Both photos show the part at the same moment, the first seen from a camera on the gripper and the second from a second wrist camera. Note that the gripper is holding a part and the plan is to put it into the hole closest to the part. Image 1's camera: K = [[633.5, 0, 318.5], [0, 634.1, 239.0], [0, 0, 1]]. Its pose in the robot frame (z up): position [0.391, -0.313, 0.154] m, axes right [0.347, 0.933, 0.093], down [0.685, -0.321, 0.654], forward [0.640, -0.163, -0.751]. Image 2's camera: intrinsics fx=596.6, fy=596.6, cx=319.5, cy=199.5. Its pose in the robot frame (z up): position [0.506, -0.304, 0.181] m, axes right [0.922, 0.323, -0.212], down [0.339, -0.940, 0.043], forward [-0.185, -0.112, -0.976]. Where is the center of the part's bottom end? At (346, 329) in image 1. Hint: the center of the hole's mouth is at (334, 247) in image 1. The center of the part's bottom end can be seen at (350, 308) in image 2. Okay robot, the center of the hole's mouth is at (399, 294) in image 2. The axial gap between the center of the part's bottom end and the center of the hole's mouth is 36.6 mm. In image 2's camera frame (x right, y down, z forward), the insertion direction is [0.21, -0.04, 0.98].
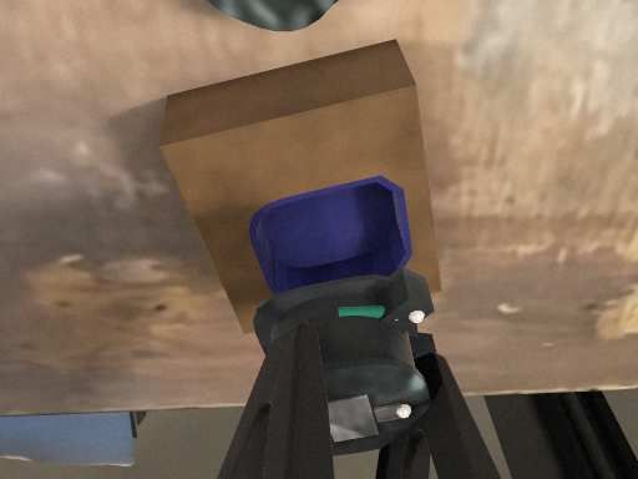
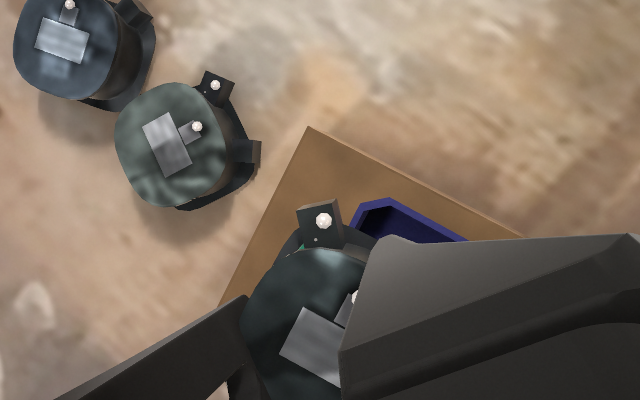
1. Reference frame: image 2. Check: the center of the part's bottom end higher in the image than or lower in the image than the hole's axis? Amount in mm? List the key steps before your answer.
Leading end at (350, 308), hole at (399, 294)
Gap along the axis ≈ 36.6 mm
Pushed straight in, it lands at (372, 278)
Its miss has a component of 15.0 px up in the image
Scale that way ≈ 3.79 px/mm
Offset = 15.0 / 3.79 = 4.0 mm
So: 4.0 mm higher
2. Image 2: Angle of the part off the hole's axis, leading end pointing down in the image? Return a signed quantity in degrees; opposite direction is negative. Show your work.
Leading end at (350, 308)
20 mm back along its center line: (339, 342)
If it were straight, that would be at (331, 334)
The difference has a component of 7.5 px down in the image
At about 5.79 px/mm, that's 7.5 / 5.79 = 1.3 mm
Its back end leans asin(1.3 / 20) = 4° that way, so its leading end points up in the image
So: -4
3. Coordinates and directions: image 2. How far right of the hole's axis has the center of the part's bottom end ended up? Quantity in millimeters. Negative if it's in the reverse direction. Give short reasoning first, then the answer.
Leading end at (350, 308), hole at (399, 294)
Gap along the axis ≈ 36.6 mm
Pushed straight in, it lands at (372, 278)
Its miss has a component of 27.2 px left
Scale that way ≈ 3.82 px/mm
Offset = 27.2 / 3.82 = 7.1 mm
So: -7.1
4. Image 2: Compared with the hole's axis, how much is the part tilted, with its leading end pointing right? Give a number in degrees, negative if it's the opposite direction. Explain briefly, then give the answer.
Leading end at (350, 308)
20 mm back along its center line: (339, 342)
If it were straight, that would be at (331, 334)
The difference has a component of 7.6 px right
At about 5.77 px/mm, that's 7.6 / 5.77 = 1.3 mm
Its back end leans asin(1.3 / 20) = 4° that way, so its leading end points left
So: -4
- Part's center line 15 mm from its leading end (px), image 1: (354, 389)
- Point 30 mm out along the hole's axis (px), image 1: (347, 330)
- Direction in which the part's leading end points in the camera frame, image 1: [-0.09, -0.72, 0.69]
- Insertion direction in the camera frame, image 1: [-0.09, -0.65, 0.75]
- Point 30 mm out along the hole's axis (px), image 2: (388, 322)
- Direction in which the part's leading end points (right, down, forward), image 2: [0.15, -0.11, 0.98]
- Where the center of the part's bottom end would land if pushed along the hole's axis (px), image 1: (328, 225)
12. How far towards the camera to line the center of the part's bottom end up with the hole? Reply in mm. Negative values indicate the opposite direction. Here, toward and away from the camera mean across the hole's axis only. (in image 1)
-8.1
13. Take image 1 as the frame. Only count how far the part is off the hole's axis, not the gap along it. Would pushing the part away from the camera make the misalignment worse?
No
